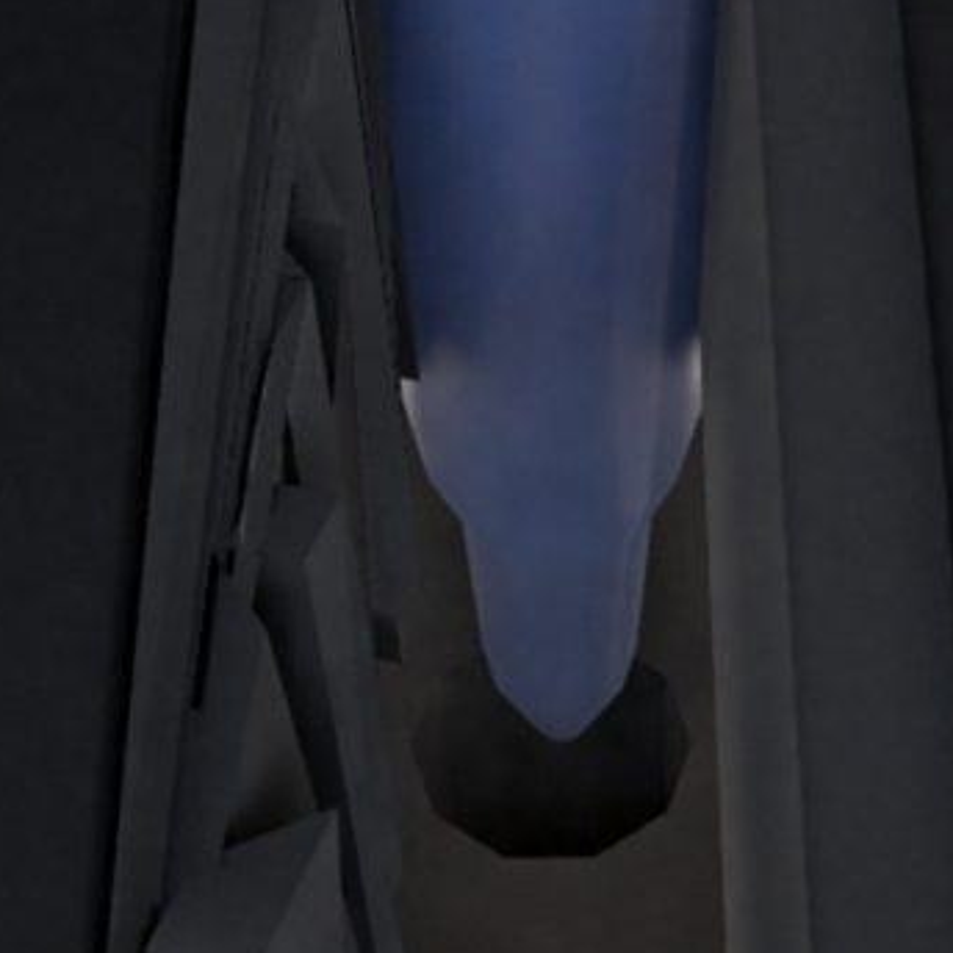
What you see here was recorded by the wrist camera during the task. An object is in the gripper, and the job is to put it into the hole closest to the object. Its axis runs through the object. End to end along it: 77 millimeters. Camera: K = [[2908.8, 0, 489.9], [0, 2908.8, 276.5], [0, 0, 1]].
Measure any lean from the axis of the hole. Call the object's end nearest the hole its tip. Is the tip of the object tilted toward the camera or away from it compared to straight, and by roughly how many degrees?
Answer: Away from the camera, 13°
